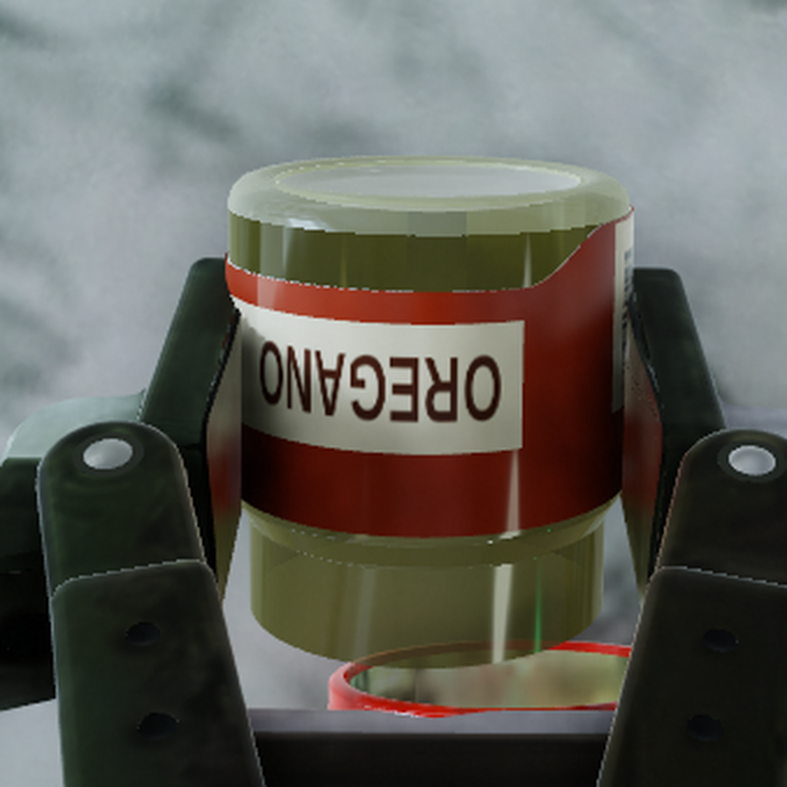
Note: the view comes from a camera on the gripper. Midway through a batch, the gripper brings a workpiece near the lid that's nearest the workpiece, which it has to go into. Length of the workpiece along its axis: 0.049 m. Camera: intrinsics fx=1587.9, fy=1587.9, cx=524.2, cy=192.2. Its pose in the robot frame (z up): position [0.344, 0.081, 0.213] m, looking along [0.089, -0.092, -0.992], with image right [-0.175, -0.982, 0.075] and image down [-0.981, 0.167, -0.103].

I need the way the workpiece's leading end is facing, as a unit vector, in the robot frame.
[-0.96, 0.16, -0.24]
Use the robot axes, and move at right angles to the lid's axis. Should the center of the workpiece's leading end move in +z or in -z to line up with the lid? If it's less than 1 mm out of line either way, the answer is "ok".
-z
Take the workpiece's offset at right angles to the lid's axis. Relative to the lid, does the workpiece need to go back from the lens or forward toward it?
Back from the lens, 5.3 mm.
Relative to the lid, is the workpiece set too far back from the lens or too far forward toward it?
Too far forward toward the lens, 5.3 mm.
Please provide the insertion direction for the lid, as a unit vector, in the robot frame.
[-0.99, 0.16, 0.00]
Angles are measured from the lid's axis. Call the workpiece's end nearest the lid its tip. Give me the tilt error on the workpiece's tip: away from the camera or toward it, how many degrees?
Away from the camera, 13.7°
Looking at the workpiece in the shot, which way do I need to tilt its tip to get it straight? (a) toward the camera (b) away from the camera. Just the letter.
a
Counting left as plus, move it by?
-10.2 mm
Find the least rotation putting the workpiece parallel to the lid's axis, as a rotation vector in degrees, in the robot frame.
[2, 13, 0]
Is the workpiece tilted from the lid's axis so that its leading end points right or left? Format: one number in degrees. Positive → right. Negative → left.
-0.9
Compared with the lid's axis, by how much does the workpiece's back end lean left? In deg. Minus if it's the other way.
-0.9
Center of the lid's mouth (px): (516, 671)
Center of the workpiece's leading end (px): (427, 594)
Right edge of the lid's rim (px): (689, 668)
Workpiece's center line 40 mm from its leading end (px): (429, 250)
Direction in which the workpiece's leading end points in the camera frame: [-0.01, 0.99, 0.14]
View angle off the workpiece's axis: 68.0°
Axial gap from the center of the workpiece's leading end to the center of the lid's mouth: 9.9 mm
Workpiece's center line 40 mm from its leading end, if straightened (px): (425, 245)
